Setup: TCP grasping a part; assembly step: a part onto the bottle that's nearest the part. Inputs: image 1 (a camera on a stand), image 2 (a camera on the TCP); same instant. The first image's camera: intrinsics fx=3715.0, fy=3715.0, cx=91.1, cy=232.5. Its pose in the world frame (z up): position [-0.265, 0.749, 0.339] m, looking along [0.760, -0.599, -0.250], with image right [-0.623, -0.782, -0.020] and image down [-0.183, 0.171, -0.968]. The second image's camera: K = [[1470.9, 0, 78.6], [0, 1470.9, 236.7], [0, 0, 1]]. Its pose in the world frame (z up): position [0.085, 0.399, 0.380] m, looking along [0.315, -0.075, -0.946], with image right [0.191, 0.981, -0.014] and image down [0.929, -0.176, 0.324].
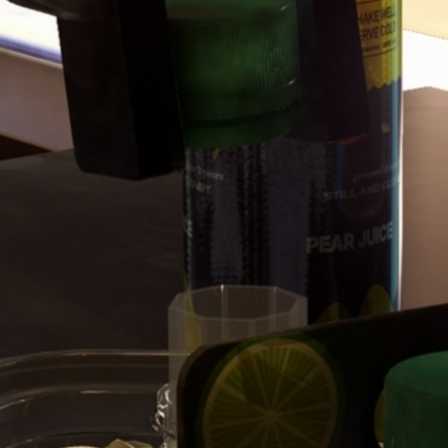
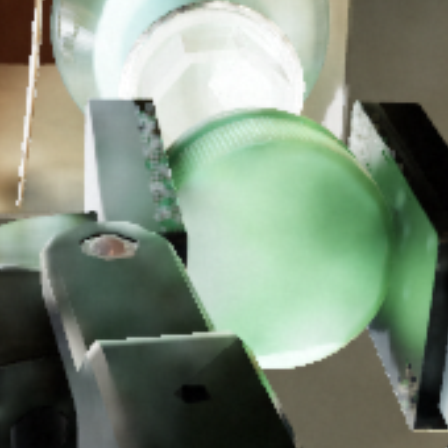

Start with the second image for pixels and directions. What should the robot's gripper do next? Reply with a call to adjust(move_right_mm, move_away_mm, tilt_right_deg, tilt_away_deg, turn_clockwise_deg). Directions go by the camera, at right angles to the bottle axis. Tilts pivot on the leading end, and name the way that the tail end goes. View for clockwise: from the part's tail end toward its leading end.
adjust(-0.2, -3.9, -5, 1, 0)
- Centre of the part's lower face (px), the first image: (215, 123)
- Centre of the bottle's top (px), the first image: (237, 302)
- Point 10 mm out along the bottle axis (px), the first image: (237, 236)
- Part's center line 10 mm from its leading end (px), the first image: (212, 58)
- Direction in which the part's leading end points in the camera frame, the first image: [0.06, 0.95, 0.32]
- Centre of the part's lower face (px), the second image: (249, 211)
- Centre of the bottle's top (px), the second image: (220, 123)
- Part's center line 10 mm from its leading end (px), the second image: (265, 235)
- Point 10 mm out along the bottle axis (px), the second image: (226, 143)
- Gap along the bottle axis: 26.5 mm
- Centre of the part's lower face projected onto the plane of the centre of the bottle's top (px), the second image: (230, 149)
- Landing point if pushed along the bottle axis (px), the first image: (217, 298)
